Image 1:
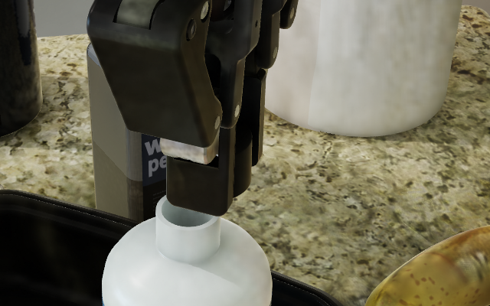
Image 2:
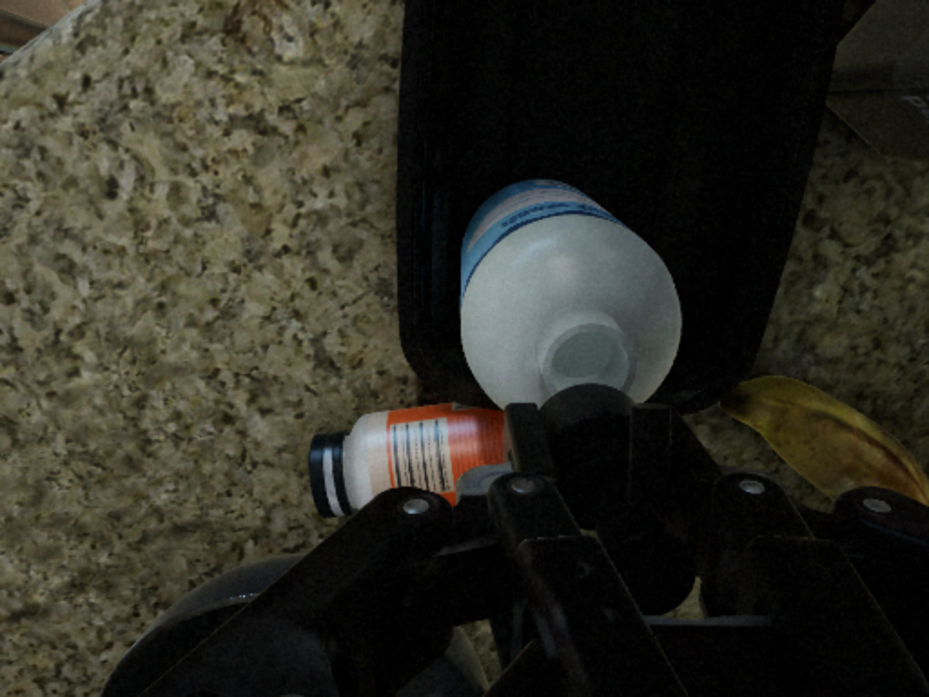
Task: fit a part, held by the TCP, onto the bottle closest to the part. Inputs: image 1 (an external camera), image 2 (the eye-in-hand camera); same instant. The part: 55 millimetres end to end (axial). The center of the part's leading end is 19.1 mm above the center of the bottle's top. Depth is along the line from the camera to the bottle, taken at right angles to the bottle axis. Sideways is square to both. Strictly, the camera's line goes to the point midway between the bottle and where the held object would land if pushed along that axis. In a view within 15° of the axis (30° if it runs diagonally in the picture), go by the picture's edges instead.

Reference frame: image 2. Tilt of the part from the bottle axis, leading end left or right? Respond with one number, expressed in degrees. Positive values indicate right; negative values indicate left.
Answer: -1
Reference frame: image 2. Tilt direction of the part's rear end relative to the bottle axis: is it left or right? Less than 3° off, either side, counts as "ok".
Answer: ok
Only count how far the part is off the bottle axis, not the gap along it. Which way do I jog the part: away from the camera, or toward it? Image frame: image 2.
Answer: toward
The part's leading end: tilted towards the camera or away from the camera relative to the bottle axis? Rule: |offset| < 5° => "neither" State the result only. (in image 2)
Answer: neither
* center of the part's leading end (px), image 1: [212, 179]
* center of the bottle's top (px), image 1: [188, 209]
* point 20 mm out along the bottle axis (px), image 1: [188, 165]
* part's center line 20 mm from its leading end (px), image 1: [212, 132]
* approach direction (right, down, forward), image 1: [-0.03, 0.81, 0.58]
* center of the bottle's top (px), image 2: [589, 368]
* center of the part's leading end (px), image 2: [587, 437]
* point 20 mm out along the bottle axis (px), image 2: [604, 398]
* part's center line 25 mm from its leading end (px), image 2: [609, 489]
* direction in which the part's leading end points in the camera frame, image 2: [-0.02, -0.30, 0.95]
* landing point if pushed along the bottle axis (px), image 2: [575, 405]
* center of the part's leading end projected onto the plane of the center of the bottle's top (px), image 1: [211, 220]
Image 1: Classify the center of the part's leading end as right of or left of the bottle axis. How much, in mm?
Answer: 8.5 mm right
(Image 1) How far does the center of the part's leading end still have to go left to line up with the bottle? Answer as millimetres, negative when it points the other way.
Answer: +8.5
